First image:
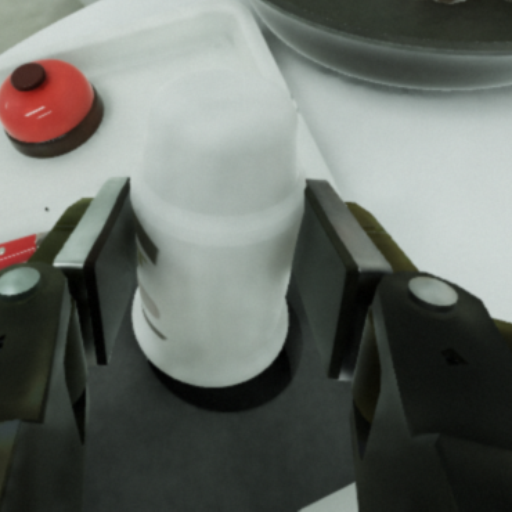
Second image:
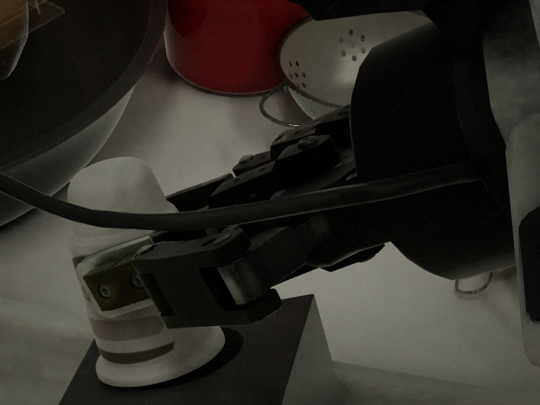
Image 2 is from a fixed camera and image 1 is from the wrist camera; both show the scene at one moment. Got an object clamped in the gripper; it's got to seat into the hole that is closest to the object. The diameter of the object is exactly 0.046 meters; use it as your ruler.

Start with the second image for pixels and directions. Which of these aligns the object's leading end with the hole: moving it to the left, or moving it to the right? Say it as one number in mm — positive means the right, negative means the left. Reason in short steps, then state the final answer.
Leading end at (160, 355), hole at (178, 357)
Gap along the axis ≈ 2.6 mm
Pushed straight in, it lands at (163, 362)
Its miss has a component of 16.5 px to the left
Scale that way ≈ 2.89 px/mm
Offset = 16.5 / 2.89 = 5.7 mm
So: 5.7
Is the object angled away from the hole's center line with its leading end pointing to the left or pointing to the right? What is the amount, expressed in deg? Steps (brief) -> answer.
Leading end at (160, 355)
50 mm back along its center line: (121, 224)
If it were straight, that would be at (120, 224)
The difference has a component of 1.1 px to the right
At about 2.97 px/mm, that's 1.1 / 2.97 = 0.4 mm
Its rear end leans asin(0.4 / 50) = 0° that way
So: 0 degrees
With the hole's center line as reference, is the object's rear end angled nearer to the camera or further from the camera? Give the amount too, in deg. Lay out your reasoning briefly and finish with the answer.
If it were straight, the object would be seen about 68° from end-on
It's seen about 68° from end-on
Its rear end leans 68 - 68 = 0°
So: 0 degrees
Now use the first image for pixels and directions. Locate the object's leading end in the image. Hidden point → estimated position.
(209, 308)
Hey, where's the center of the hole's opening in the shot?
(221, 327)
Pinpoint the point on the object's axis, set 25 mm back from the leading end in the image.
(213, 251)
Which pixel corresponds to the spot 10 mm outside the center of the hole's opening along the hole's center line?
(223, 306)
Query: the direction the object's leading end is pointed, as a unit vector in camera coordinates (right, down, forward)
[-0.01, 0.80, 0.60]
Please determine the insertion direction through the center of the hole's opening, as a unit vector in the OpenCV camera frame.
[-0.01, 0.80, 0.60]
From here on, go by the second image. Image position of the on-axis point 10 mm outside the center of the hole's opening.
(171, 331)
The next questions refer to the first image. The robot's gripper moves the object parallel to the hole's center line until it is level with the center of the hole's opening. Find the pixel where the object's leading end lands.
(209, 313)
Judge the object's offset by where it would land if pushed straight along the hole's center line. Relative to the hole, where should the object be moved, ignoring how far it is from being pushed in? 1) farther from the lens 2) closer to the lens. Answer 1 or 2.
2
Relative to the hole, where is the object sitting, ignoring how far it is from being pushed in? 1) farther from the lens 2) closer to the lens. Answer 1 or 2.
1
